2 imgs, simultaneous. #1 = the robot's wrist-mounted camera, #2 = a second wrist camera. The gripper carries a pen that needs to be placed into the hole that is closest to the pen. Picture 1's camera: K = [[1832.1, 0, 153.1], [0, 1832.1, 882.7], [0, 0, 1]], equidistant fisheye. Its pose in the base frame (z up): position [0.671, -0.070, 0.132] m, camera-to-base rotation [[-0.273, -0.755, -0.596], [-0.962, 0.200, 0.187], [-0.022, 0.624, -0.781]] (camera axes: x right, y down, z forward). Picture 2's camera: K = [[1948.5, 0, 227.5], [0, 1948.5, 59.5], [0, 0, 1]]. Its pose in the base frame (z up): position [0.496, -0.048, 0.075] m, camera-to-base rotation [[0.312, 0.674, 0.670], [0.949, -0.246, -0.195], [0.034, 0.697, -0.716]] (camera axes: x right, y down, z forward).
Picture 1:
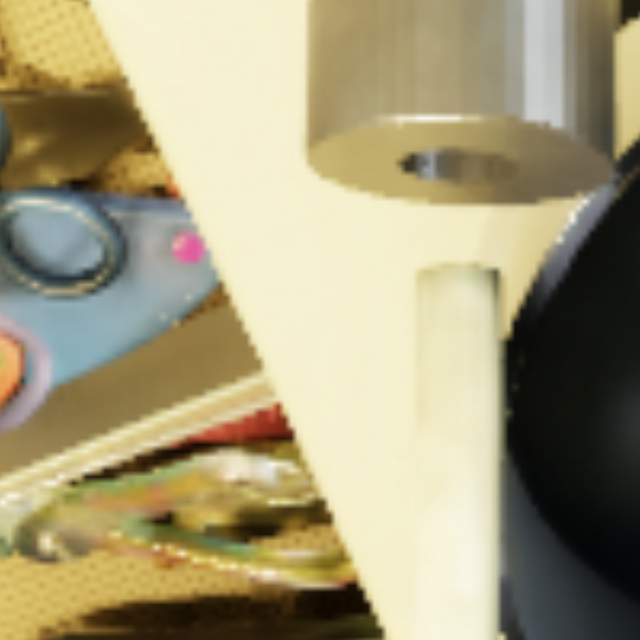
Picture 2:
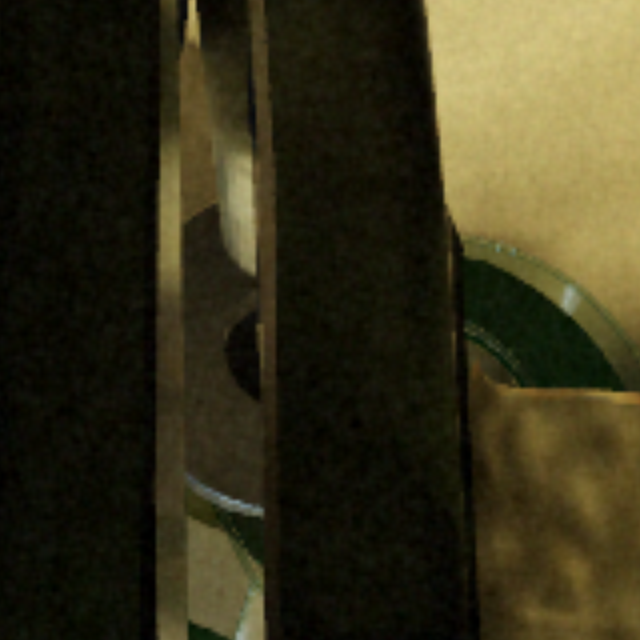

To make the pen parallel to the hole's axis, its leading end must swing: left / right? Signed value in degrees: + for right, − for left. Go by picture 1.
1

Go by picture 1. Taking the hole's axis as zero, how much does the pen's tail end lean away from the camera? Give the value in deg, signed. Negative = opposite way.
2

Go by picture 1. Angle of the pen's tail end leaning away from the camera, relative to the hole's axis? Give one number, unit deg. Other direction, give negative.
2

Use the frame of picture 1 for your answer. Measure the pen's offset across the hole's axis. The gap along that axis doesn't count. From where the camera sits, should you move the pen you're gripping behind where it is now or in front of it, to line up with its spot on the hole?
In front

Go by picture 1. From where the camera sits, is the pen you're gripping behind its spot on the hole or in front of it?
Behind
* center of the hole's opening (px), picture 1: (460, 166)
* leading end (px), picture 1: (458, 270)
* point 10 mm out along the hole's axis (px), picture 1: (458, 276)
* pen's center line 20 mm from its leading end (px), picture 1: (457, 486)
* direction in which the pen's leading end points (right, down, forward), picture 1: [0.01, -0.99, -0.15]
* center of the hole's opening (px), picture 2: (288, 344)
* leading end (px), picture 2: (271, 231)
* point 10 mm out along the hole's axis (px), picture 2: (294, 332)
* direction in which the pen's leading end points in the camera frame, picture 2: [0.02, 0.27, 0.96]
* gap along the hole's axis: 7.5 mm
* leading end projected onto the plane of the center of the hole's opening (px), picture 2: (268, 245)
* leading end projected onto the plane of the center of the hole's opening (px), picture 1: (460, 192)
